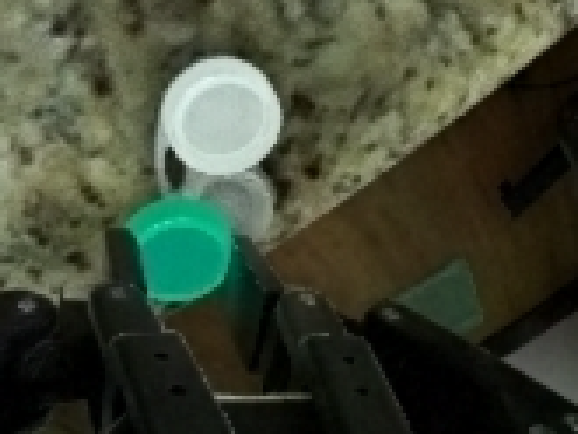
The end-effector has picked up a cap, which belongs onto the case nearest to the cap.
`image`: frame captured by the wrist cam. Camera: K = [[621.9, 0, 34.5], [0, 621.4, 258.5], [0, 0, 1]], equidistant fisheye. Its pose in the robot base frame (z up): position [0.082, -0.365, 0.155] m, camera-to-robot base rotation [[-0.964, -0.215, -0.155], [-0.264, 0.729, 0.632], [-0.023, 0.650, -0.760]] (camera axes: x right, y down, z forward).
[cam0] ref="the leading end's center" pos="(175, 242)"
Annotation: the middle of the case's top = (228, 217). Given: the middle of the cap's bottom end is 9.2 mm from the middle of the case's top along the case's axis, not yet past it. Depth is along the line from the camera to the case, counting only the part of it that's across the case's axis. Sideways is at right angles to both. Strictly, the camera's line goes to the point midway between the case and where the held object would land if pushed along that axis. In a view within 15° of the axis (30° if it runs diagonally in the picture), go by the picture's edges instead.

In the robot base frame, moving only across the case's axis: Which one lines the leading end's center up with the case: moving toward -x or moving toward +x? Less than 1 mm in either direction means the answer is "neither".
-x
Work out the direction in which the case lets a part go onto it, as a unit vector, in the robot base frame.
[0.00, 0.00, -1.00]
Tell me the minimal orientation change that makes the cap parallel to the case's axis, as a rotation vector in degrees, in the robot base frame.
[1, -1, 0]
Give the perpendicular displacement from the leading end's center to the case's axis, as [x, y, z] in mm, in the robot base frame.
[-15.8, -6.6, 0.0]
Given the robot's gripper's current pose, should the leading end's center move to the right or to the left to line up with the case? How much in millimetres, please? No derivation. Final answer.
16.5 mm right
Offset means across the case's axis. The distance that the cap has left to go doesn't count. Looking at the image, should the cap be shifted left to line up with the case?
No
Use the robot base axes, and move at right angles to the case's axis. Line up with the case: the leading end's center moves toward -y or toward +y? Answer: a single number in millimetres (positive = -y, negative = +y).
6.6
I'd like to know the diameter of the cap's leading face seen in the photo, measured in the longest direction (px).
112
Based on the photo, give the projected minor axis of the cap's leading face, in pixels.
85
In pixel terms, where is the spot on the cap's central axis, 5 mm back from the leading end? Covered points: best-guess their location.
(177, 254)
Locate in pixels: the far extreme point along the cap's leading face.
(188, 280)
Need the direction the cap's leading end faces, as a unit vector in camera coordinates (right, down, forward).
[0.04, -0.66, 0.75]
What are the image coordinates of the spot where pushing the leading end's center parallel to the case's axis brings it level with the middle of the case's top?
(170, 222)
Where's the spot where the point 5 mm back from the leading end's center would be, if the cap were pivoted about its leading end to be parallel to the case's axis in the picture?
(178, 253)
